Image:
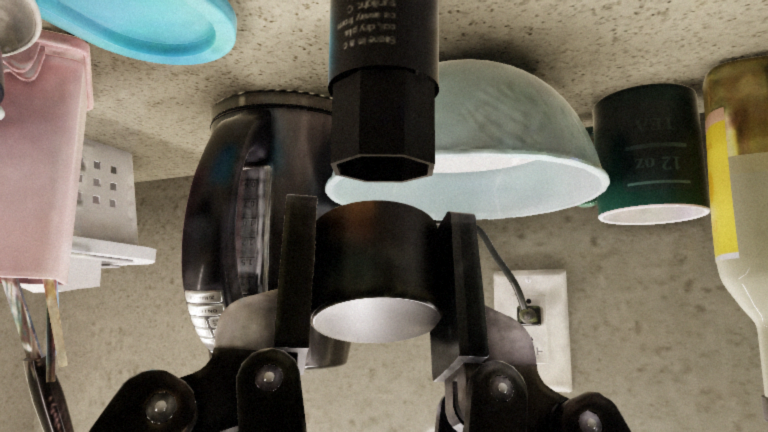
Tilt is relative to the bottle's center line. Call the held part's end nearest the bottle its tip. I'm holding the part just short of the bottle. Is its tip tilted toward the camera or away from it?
Away from the camera.
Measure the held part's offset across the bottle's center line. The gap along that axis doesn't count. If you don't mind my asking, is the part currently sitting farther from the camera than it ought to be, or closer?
farther
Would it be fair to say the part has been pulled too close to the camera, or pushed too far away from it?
pushed
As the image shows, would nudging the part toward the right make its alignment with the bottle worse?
No
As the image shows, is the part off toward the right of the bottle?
No
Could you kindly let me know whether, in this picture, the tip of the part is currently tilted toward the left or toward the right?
The tip is tilted toward the left.
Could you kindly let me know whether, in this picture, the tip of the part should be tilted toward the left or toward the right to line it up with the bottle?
The tip should be tilted toward the right.
